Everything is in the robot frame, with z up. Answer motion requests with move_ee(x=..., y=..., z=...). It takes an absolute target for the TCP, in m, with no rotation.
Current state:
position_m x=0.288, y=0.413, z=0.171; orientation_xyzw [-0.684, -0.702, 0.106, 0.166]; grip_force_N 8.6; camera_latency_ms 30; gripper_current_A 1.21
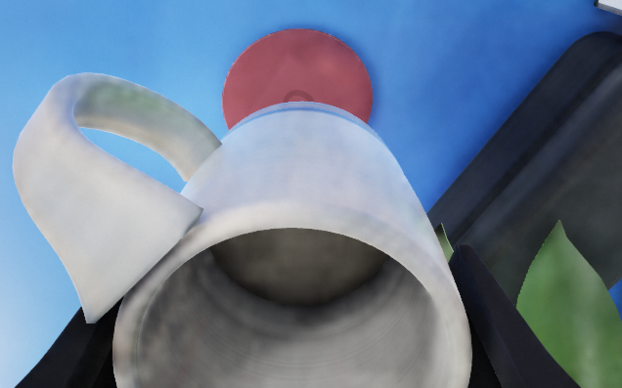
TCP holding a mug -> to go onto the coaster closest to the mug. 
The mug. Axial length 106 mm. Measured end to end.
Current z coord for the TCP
0.171 m
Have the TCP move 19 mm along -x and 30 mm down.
move_ee(x=0.269, y=0.413, z=0.141)
